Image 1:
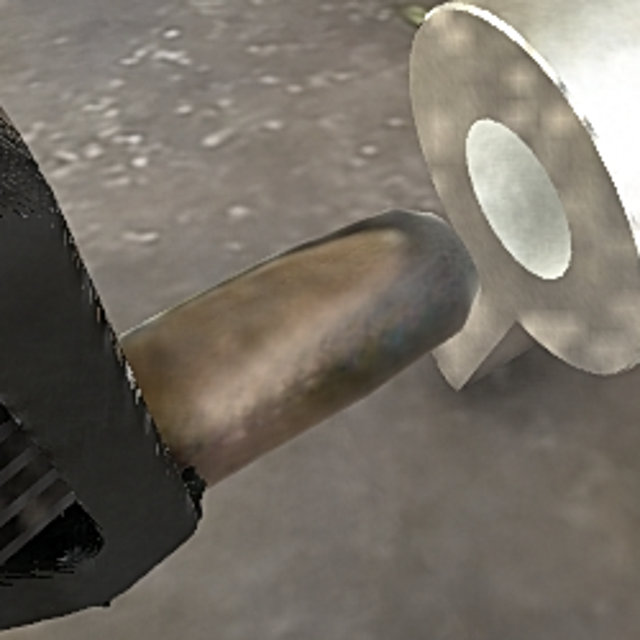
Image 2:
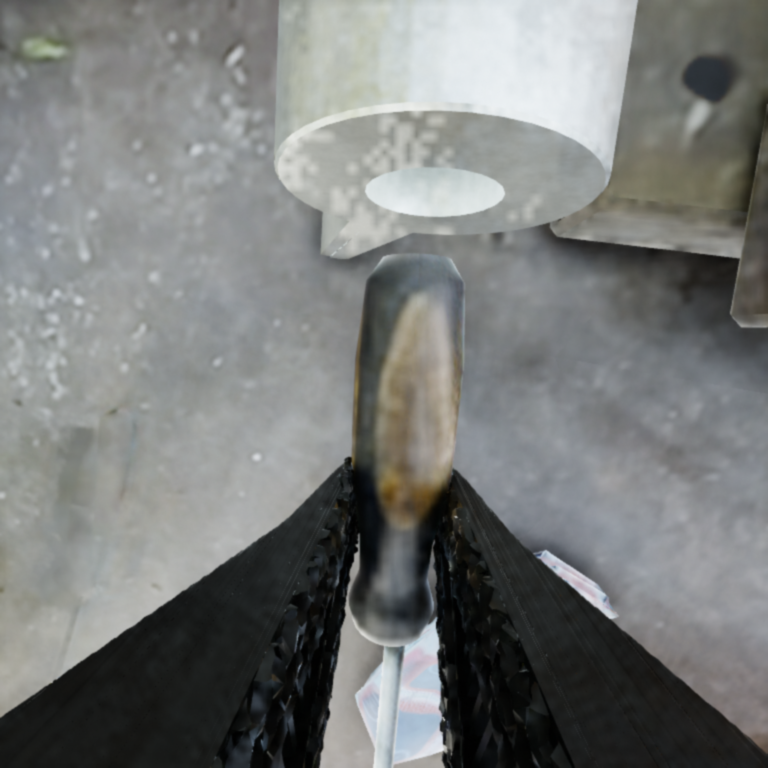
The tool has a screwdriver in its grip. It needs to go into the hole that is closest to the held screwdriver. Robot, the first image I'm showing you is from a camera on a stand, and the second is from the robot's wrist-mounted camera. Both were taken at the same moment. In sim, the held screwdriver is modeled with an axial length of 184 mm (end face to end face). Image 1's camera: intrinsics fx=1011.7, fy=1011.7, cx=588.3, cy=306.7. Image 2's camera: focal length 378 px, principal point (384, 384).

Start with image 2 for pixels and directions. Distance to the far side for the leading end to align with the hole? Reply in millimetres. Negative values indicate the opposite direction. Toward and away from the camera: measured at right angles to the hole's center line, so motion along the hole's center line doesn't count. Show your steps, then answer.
Image 2: leading end at (417, 254), hole at (433, 196)
Image 1: leading end at (457, 254), hole at (517, 202)
Let g be the gap along the axis, d the offset away from image 2's camera, and s the offset to the right in image 2
s ≈ -2.1 mm
In image 2 it looks 11.2 mm out along the axis: 0.95 g + 0.31 d = 11.2
In image 1 it looks 2.7 mm across the axis (down is positive): 0.68 d + 0.74 s = 2.7
Solving: g = 9.7 mm, d = 6.3 mm
Final answer: -6.3
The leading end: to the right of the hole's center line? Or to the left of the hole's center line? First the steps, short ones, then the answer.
Leading end at (417, 254), hole at (433, 196)
Gap along the axis ≈ 9.7 mm
Pushed straight in, it lands at (421, 206)
Its miss has a component of 10.6 px left
Scale that way ≈ 5.0 px/mm
Offset = 10.6 / 5.0 = 2.1 mm
Final answer: Left
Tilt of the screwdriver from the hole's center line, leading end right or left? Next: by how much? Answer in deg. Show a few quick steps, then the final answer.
Leading end at (417, 254)
50 mm back along its center line: (399, 477)
If it were straight, that would be at (398, 477)
The difference has a component of 1.0 px right
At about 4.3 px/mm, that's 1.0 / 4.3 = 0.2 mm
Its tail end leans asin(0.2 / 50) = 0° that way
Final answer: 0°
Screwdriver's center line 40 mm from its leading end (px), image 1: (205, 391)
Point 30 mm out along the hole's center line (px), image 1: (335, 297)
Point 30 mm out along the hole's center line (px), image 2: (419, 352)
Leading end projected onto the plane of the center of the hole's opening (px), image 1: (511, 226)
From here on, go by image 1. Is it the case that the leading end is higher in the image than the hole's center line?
No
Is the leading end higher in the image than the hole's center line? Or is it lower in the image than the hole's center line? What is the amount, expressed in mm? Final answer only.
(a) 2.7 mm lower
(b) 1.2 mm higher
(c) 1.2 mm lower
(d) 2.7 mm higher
a
